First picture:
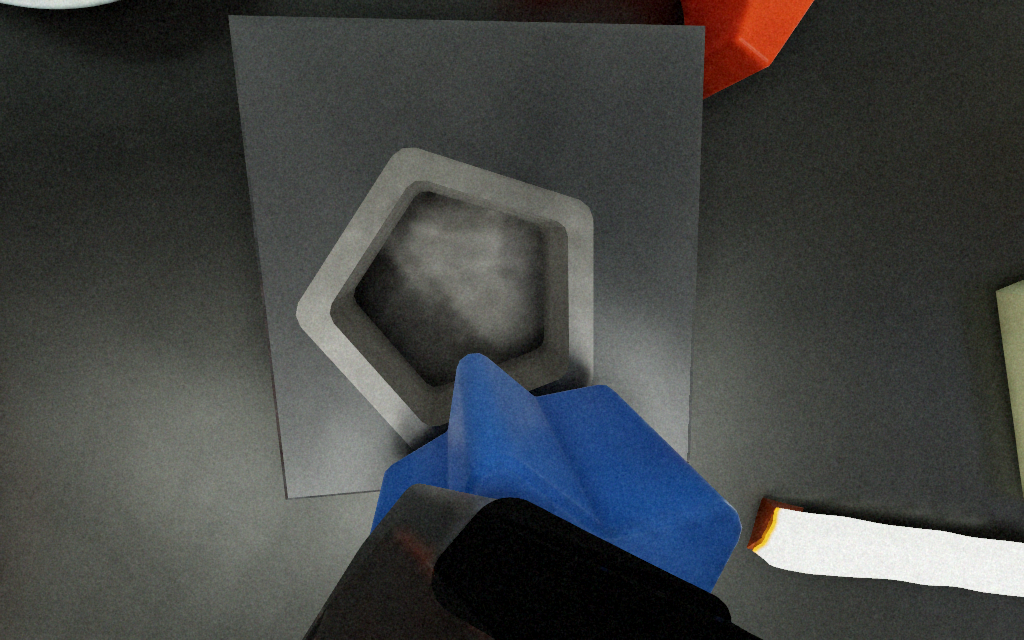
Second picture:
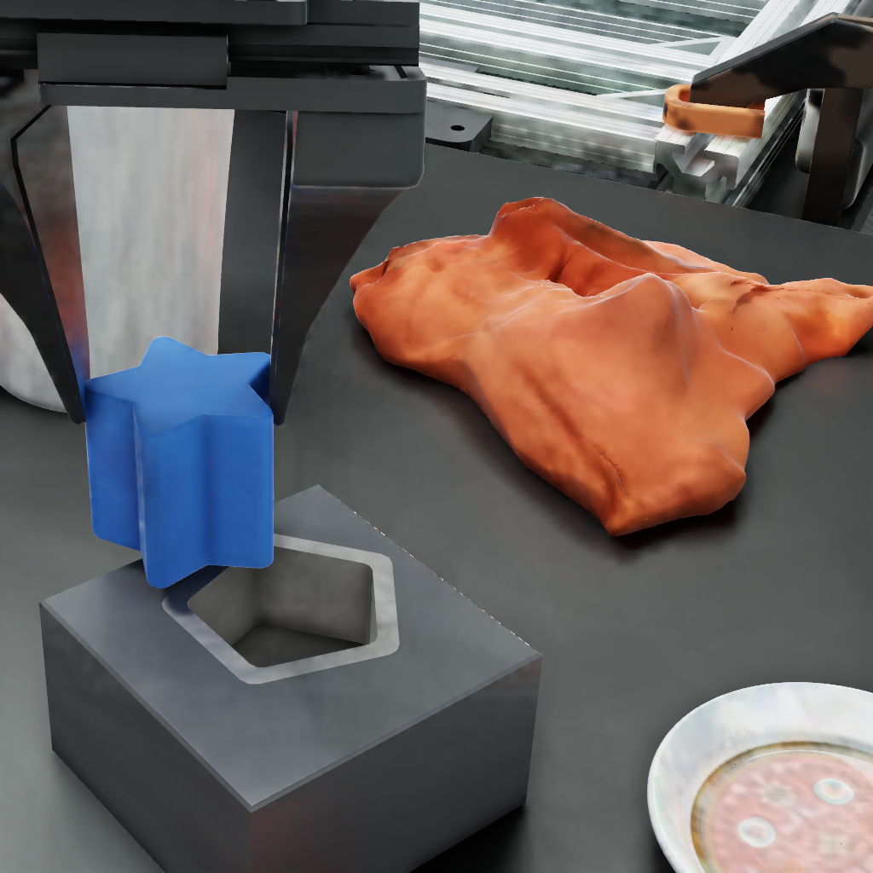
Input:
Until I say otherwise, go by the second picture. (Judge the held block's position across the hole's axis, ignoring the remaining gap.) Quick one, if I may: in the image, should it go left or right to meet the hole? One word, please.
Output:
right

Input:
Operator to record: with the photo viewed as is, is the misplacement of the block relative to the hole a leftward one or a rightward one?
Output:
Leftward

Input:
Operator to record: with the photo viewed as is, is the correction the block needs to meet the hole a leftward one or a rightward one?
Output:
Rightward

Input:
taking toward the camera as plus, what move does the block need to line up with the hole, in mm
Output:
+19.0 mm
